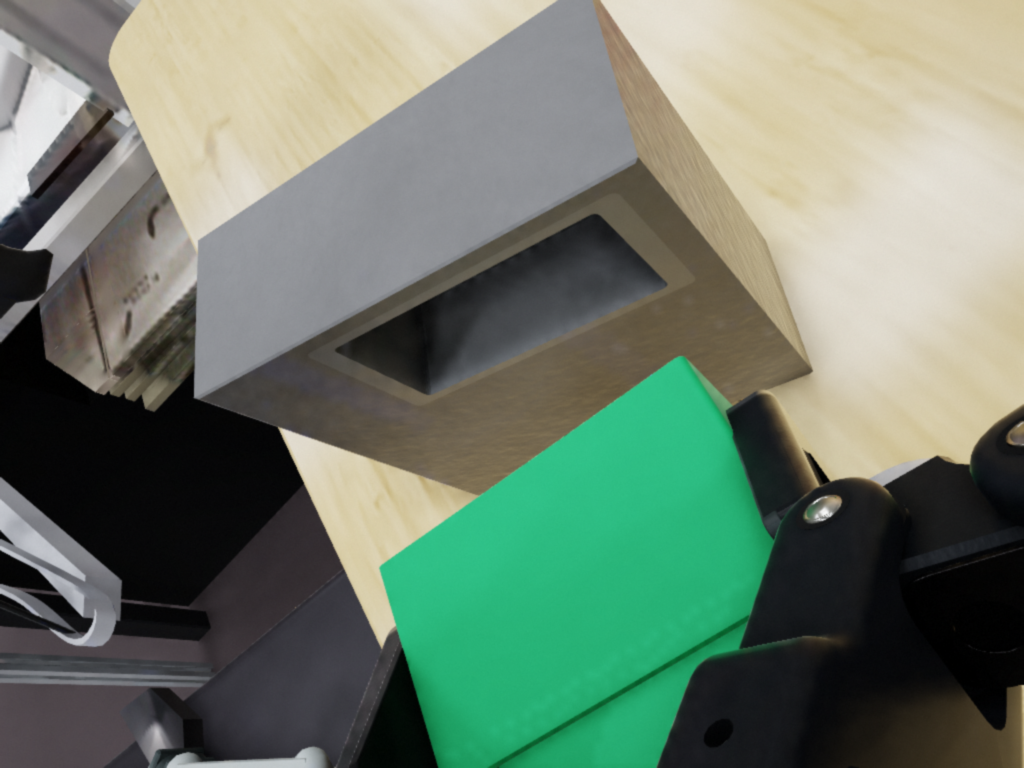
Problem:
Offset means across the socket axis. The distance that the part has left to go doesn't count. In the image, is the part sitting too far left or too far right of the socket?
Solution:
Right
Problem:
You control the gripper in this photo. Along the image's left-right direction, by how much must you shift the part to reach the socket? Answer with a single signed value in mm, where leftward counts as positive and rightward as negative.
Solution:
+6 mm
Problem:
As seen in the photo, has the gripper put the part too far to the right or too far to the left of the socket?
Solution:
It has put it too far to the right.
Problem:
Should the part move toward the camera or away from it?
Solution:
away
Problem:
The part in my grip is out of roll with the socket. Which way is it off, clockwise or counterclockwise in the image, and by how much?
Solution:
Clockwise, by 2°.
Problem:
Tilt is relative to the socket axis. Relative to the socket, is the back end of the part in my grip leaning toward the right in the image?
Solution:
Yes
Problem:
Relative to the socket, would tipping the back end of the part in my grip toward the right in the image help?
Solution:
No
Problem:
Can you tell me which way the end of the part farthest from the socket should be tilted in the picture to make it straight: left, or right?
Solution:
Left
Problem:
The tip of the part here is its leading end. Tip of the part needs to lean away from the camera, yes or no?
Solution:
No
